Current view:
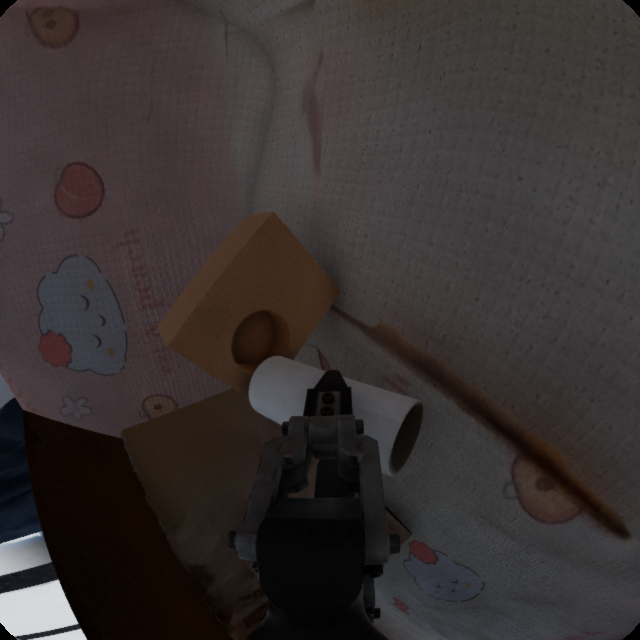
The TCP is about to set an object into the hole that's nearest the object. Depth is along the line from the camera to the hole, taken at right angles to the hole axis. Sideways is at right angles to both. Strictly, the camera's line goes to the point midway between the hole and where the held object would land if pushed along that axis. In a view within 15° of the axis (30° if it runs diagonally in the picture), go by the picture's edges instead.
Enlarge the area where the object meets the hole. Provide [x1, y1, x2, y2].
[190, 290, 450, 550]
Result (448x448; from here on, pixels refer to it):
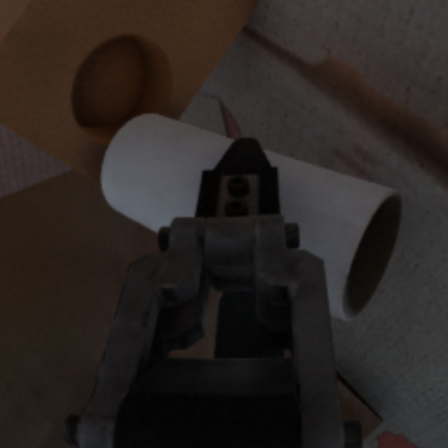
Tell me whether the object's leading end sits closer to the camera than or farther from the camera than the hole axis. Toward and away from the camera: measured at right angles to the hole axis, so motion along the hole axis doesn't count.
Farther
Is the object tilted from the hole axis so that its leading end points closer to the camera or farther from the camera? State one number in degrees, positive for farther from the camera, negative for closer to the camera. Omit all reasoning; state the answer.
-8
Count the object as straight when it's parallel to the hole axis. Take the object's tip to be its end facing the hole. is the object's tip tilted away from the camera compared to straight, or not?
no
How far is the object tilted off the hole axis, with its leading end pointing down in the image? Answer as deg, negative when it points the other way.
+9
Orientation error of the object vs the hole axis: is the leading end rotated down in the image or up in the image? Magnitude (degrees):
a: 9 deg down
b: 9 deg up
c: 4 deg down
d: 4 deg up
a
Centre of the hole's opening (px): [124, 91]
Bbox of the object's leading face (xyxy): [100, 113, 178, 213]
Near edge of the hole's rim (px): [83, 60]
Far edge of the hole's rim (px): [161, 118]
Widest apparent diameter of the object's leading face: 105 px
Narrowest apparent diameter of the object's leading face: 71 px
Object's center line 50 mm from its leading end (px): [243, 207]
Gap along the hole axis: 8 mm
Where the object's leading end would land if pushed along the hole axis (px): [132, 157]
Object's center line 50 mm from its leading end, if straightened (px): [221, 222]
